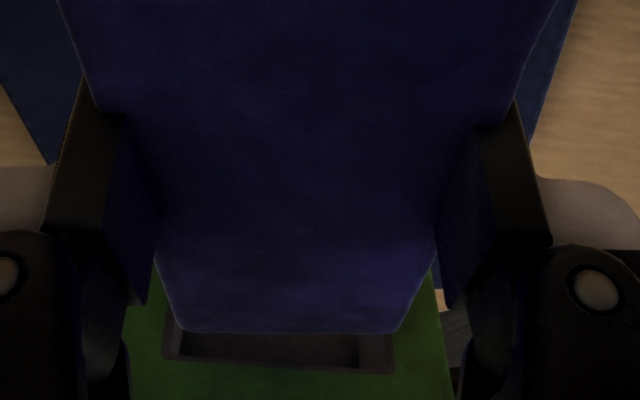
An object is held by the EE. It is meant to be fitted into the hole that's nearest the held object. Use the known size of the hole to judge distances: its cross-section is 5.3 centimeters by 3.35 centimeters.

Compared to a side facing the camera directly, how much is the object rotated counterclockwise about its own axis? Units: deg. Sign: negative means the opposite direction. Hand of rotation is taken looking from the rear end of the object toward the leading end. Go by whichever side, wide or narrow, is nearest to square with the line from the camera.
+2
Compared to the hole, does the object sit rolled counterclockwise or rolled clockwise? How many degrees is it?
1° counterclockwise
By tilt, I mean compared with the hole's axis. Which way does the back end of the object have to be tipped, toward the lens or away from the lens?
Away from the lens
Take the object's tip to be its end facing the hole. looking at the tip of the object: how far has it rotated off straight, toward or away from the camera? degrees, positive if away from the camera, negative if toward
+8°
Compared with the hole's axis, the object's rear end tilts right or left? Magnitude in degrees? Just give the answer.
5° left
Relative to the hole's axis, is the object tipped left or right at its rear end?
Left
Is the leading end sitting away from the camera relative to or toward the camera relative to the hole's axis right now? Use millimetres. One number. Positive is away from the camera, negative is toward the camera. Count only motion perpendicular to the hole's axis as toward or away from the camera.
-1.9
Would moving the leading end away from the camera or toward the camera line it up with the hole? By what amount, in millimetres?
1.9 mm away
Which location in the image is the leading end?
(290, 277)
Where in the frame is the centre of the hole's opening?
(282, 302)
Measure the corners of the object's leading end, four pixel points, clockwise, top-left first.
(200, 224), (379, 228), (389, 337), (186, 335)
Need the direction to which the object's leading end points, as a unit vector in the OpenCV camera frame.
[-0.07, 0.58, 0.81]
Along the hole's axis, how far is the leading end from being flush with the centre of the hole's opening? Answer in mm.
14.5 mm
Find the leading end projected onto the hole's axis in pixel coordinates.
(290, 270)
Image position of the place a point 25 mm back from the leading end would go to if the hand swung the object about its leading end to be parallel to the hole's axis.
(306, 209)
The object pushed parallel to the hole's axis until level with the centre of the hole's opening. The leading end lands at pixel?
(282, 309)
